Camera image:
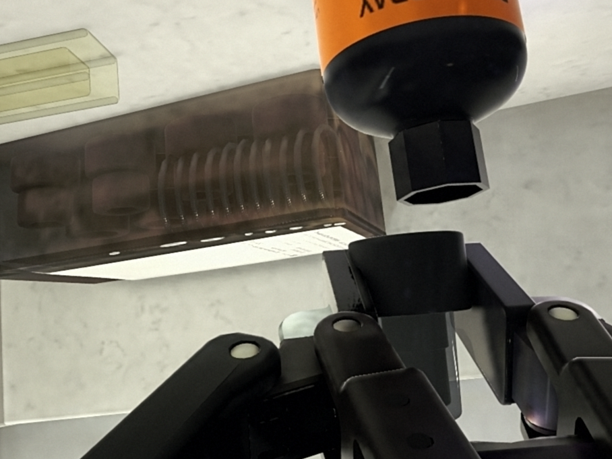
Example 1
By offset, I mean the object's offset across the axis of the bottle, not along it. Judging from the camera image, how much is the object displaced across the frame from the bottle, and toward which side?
9.8 mm toward the left
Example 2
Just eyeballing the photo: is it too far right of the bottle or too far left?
It's too far left.
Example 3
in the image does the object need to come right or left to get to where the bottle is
right
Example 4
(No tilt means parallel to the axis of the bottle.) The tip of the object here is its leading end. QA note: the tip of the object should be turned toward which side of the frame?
Left
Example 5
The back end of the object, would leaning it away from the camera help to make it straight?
No
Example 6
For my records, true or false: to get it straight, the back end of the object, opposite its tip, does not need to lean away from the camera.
True
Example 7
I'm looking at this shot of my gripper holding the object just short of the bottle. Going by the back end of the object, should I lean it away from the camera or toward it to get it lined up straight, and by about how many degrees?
Toward the camera, 4°
